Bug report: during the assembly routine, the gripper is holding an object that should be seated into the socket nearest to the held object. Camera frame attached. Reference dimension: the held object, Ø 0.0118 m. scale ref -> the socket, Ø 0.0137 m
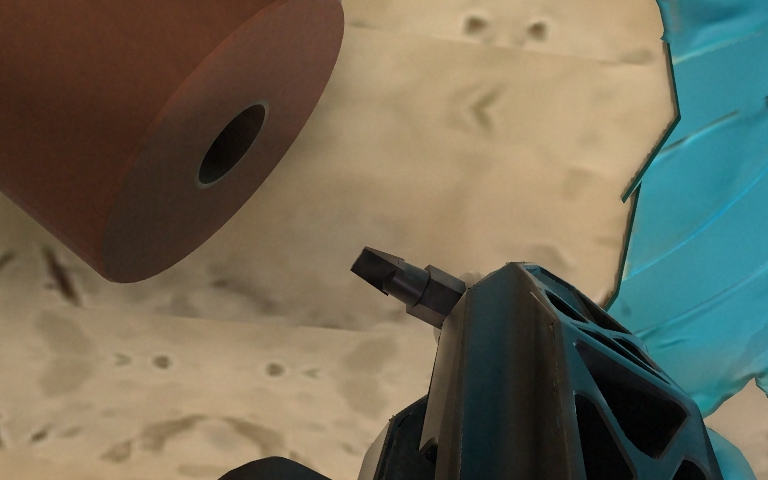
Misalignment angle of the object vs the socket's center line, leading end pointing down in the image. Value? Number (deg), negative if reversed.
11
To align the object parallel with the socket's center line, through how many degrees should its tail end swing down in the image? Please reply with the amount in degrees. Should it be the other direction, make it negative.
11
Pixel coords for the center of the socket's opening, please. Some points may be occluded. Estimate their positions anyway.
(232, 144)
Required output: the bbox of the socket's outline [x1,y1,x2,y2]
[199, 104, 265, 184]
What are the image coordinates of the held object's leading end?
(357, 258)
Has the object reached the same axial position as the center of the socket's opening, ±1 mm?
No
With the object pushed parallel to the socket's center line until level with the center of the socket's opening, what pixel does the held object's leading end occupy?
(224, 152)
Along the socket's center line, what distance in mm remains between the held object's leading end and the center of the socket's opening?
23.6 mm
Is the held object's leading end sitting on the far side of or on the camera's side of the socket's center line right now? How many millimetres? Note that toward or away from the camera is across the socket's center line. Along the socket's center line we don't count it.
Camera's side, 0.6 mm
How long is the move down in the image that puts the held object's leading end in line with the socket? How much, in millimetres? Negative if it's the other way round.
-1.6
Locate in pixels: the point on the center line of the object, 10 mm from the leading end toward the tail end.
(421, 290)
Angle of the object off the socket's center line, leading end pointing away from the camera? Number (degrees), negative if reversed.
-22
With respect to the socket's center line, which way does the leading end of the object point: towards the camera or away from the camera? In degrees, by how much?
Towards, 22°
